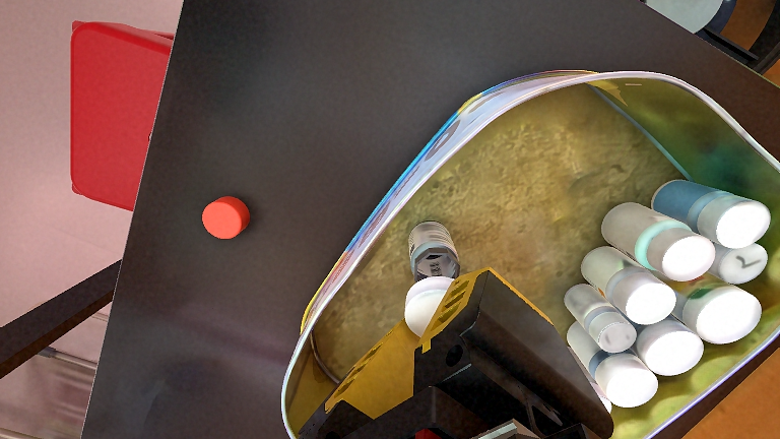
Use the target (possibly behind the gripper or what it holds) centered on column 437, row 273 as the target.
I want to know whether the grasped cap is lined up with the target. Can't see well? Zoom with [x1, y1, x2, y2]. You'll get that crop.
[380, 250, 530, 400]
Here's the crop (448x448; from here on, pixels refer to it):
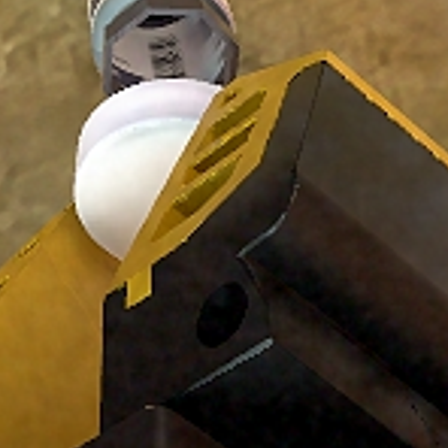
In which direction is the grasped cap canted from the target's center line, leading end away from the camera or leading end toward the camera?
Toward
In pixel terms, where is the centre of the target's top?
(171, 69)
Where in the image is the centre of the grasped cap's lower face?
(177, 156)
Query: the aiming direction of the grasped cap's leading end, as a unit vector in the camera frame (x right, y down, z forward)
[0.11, -0.47, 0.87]
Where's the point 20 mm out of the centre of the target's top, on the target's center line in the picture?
(183, 124)
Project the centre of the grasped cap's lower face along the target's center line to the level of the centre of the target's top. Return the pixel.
(159, 70)
